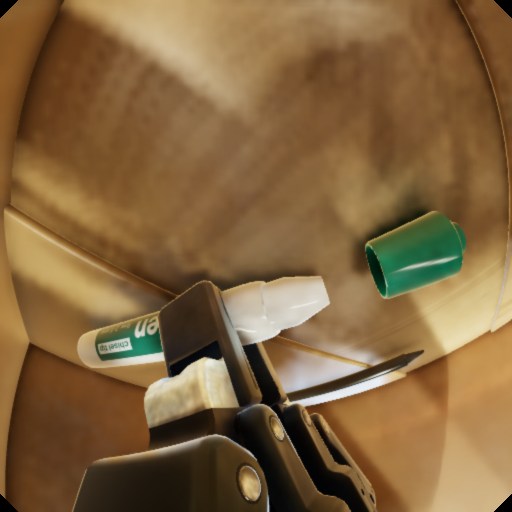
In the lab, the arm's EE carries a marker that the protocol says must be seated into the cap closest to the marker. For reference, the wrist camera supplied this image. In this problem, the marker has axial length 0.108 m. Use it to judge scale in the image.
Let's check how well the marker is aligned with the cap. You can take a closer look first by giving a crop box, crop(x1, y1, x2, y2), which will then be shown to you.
crop(220, 180, 420, 380)
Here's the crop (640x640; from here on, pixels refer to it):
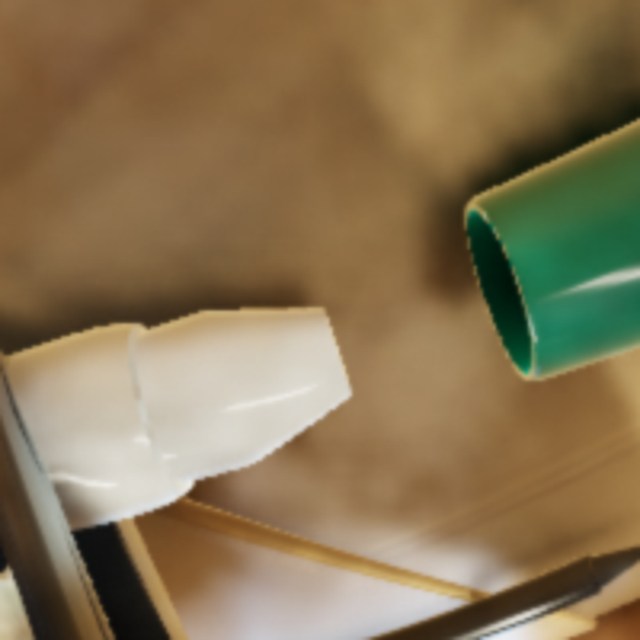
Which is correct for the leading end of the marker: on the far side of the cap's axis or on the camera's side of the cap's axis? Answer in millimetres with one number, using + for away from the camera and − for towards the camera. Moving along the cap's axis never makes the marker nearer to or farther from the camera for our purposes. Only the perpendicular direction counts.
3.0
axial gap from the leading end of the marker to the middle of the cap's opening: 14.7 mm
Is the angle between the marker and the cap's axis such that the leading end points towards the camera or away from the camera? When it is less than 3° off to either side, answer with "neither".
neither
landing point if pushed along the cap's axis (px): (493, 295)
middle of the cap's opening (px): (499, 291)
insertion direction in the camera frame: [0.91, -0.33, -0.24]
